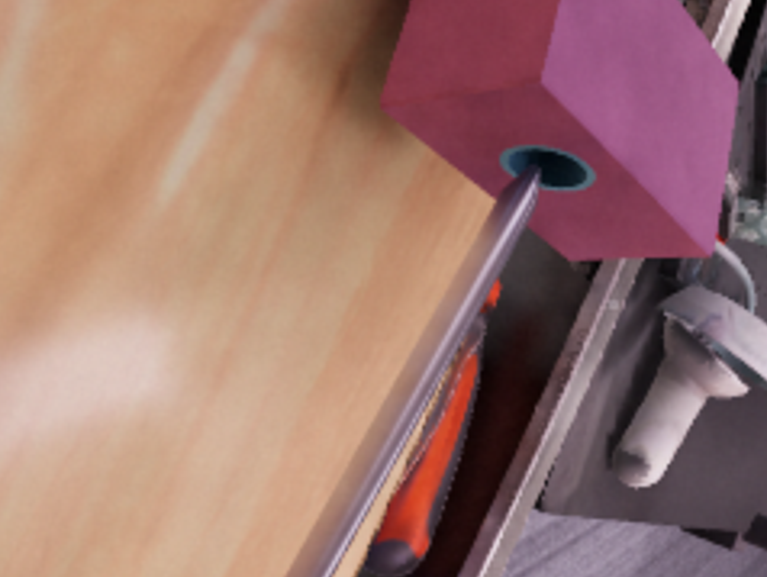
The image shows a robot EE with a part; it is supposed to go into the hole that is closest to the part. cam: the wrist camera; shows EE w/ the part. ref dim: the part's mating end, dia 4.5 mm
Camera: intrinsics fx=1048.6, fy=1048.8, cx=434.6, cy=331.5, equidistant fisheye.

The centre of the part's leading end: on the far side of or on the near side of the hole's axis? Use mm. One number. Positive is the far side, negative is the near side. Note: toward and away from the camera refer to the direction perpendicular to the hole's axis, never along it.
-3
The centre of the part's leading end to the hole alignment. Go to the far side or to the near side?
far side
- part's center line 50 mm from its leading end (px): (316, 552)
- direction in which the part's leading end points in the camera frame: [0.48, -0.84, 0.27]
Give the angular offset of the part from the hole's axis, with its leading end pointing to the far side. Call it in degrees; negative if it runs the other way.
1
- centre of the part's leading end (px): (535, 168)
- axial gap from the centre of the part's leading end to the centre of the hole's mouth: 2 mm
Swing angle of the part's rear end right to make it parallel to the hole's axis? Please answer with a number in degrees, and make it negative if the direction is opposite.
15
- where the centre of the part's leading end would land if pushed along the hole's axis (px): (538, 156)
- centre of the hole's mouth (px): (547, 169)
